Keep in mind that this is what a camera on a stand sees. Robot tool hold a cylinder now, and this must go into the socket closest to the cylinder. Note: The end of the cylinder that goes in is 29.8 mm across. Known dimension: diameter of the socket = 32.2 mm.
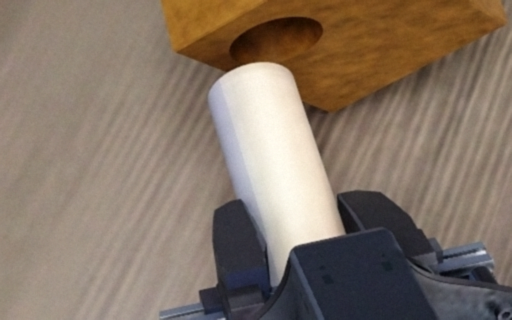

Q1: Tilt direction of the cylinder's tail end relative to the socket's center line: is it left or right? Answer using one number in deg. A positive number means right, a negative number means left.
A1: +2
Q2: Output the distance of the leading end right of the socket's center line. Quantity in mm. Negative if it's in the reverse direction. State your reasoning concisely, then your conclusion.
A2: Leading end at [250, 88], socket at [276, 41]
Gap along the axis ≈ 12.8 mm
Pushed straight in, it lands at [241, 54]
Its miss has a component of 37.1 px left
Scale that way ≈ 3.01 px/mm
Offset = 37.1 / 3.01 = 12.3 mm
=> -12.3
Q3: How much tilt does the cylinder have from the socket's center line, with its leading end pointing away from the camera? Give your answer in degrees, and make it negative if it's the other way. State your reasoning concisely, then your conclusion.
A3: Leading end at [250, 88]
50 mm back along its center line: [289, 215]
If it were straight, that would be at [286, 227]
The difference has a component of 8.6 px closer to the camera
At about 1.05 px/mm, that's 8.6 / 1.05 = 8.2 mm
Its tail end leans asin(8.2 / 50) = 9° that way, so its leading end points farther from the camera
=> +9
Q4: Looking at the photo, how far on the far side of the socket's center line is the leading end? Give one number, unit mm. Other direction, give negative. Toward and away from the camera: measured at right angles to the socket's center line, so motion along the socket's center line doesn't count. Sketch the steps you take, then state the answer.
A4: Leading end at [250, 88], socket at [276, 41]
Gap along the axis ≈ 12.8 mm
Pushed straight in, it lands at [241, 54]
Its miss has a component of 3.8 px farther from the camera
Scale that way ≈ 1.3 px/mm
Offset = 3.8 / 1.3 = 2.9 mm
=> +2.9
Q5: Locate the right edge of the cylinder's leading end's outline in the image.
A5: [293, 75]
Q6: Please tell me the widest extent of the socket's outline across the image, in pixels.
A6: 97 px
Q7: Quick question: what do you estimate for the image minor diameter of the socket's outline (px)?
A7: 42 px
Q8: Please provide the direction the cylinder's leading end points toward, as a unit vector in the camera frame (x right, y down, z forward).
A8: [-0.25, -0.82, 0.52]
